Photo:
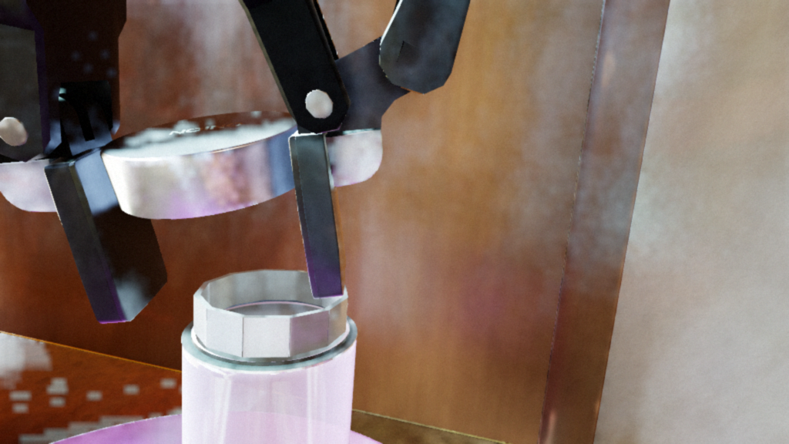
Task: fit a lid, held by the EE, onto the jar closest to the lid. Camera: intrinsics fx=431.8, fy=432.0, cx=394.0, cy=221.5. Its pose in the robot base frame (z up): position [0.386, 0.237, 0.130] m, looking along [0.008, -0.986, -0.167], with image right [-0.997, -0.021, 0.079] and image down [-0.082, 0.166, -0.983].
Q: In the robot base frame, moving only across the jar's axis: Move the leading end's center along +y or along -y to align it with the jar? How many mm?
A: 2 mm -y
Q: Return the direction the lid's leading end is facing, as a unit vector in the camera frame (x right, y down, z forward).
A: [0.08, 0.90, 0.42]
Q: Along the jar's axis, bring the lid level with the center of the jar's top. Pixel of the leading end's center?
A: (220,287)
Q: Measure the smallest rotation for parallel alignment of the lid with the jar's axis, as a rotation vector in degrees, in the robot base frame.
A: [16, -9, 0]
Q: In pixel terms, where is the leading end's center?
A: (221,181)
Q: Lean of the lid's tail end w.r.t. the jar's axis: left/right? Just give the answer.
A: left
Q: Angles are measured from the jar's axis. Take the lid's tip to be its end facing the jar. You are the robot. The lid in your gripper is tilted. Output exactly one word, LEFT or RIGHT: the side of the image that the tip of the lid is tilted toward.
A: RIGHT
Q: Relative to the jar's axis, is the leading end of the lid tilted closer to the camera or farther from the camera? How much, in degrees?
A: 12° farther
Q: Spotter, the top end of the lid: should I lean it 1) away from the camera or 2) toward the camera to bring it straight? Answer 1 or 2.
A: 1
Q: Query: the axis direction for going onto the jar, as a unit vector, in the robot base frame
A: [0.00, 0.00, -1.00]
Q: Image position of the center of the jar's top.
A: (274,289)
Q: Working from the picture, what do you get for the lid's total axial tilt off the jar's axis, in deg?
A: 18
